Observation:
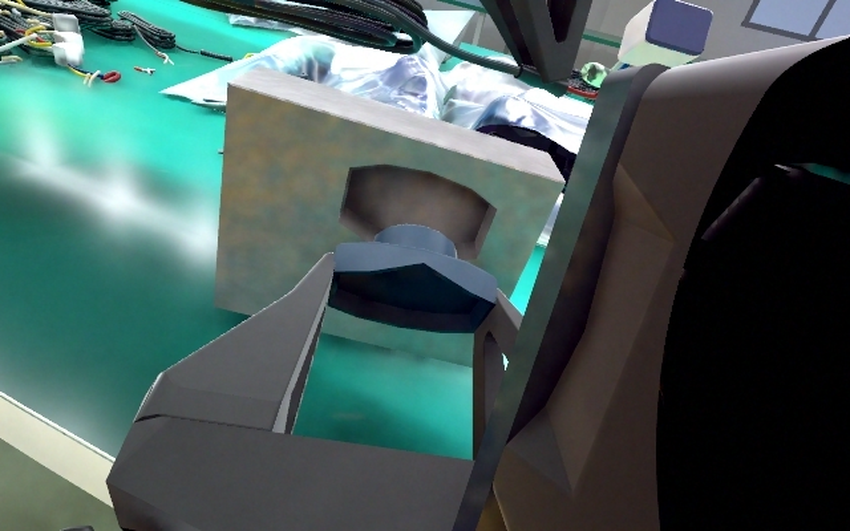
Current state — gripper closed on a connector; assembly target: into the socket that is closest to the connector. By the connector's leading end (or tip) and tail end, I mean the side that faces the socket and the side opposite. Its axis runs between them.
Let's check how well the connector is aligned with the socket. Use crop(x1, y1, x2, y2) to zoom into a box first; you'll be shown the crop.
crop(260, 130, 550, 420)
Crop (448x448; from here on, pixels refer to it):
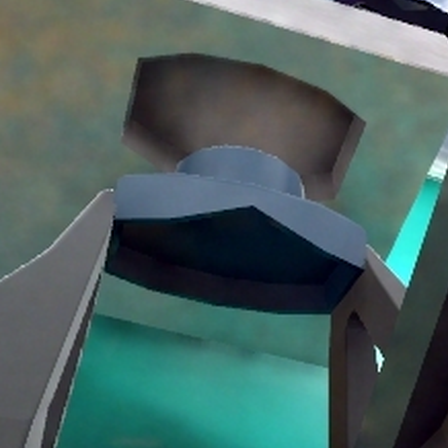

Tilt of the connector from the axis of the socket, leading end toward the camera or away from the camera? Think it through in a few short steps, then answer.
If it were straight, the connector would be seen about 30° from end-on
It's seen about 52° from end-on
Its tail end leans 52 - 30 = 22° away from the camera, so its leading end points toward the camera
Answer: Toward

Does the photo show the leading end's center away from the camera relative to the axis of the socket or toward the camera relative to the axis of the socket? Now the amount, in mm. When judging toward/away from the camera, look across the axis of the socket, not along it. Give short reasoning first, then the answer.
Leading end at x=239, y=178, socket at x=241, y=132
Gap along the axis ≈ 17.9 mm
Pushed straight in, it lands at x=243, y=141
Its miss has a component of 9.3 px away from the camera
Scale that way ≈ 3.77 px/mm
Offset = 9.3 / 3.77 = 2.5 mm
Answer: Away, 2.5 mm

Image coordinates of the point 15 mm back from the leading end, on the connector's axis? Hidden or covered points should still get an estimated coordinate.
x=234, y=235

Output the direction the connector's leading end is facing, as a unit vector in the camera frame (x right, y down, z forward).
[0.06, -0.81, 0.59]

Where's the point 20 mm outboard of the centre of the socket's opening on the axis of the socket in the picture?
x=237, y=173
